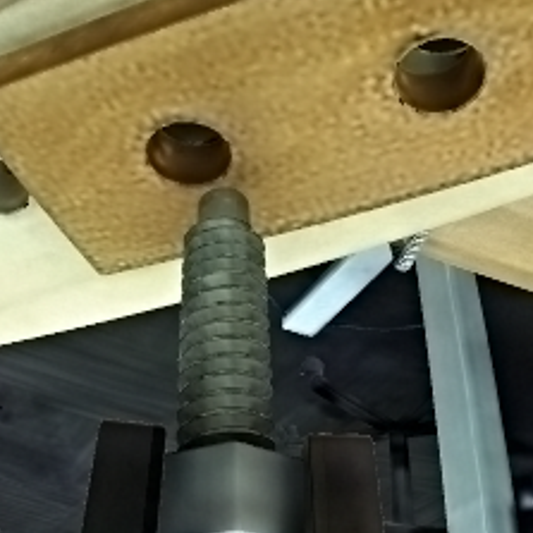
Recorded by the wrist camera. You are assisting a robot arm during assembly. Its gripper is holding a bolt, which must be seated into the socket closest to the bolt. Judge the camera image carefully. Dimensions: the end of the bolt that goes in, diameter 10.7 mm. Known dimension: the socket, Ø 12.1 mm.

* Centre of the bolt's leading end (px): (223,204)
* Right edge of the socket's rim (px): (231,160)
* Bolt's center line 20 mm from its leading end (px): (224,321)
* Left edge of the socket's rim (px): (145,151)
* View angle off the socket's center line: 44.2 deg
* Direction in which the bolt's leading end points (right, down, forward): [-0.01, -0.61, 0.79]
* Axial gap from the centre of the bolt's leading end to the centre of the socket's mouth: 4.6 mm
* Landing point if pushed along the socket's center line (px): (225,181)
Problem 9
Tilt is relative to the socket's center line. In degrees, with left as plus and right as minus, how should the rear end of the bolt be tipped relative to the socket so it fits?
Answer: +3.3°
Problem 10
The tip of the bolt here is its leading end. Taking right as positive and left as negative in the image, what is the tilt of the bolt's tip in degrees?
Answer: -3.3°
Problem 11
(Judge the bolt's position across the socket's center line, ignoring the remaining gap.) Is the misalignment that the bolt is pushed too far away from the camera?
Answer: Yes
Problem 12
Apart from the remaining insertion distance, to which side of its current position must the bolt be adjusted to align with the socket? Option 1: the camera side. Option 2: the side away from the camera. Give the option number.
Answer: 1
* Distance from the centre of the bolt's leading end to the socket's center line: 7.0 mm
